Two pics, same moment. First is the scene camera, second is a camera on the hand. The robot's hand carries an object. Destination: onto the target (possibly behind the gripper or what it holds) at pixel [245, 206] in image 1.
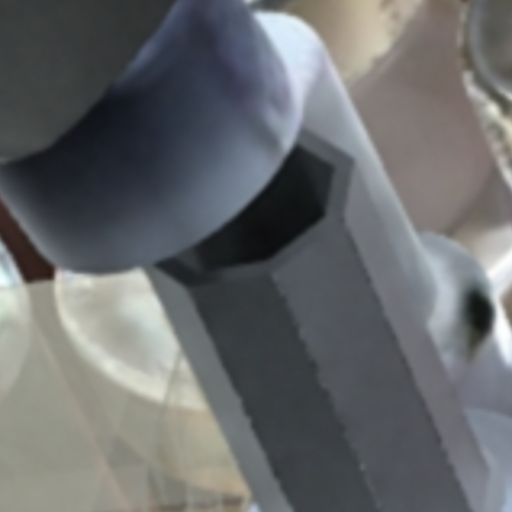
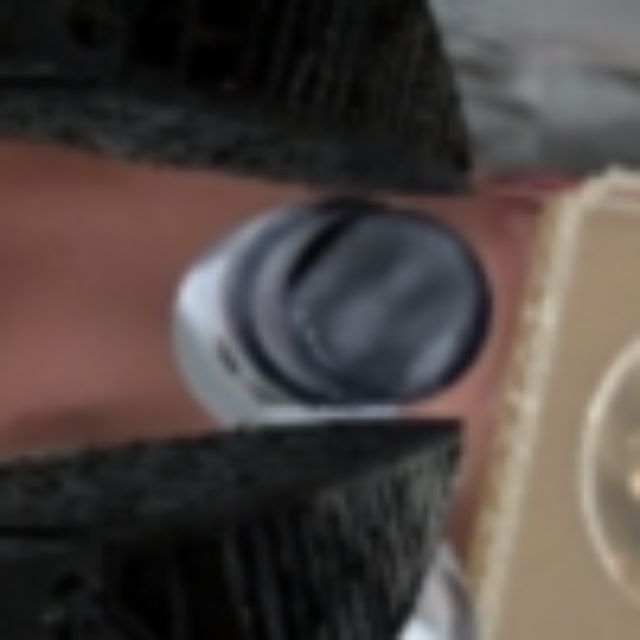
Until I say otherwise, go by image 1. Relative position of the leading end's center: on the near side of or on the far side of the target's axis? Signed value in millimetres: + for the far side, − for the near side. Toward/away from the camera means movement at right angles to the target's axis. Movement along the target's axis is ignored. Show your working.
Leading end at (166, 161), target at (245, 206)
Gap along the axis ≈ 8.2 mm
Pushed straight on, it lands at (207, 250)
Its miss has a component of 24.1 px to the near side
Scale that way ≈ 8.71 px/mm
Offset = 24.1 / 8.71 = 2.8 mm
=> -2.8
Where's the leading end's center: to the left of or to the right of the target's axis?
left
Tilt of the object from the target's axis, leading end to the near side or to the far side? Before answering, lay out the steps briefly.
Leading end at (166, 161)
10 mm back along its center line: (93, 57)
If it were straight, that would be at (115, 50)
The difference has a component of 4.9 px to the far side
At about 8.51 px/mm, that's 4.9 / 8.51 = 0.6 mm
Its rear end leans asin(0.6 / 10) = 3° that way, so its leading end points to the near side
=> near side
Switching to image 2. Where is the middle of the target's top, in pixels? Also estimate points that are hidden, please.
(299, 335)
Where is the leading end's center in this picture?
(326, 301)
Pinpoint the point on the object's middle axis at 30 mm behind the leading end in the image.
(382, 307)
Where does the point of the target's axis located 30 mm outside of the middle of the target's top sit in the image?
(294, 342)
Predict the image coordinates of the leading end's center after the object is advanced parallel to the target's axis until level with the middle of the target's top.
(326, 301)
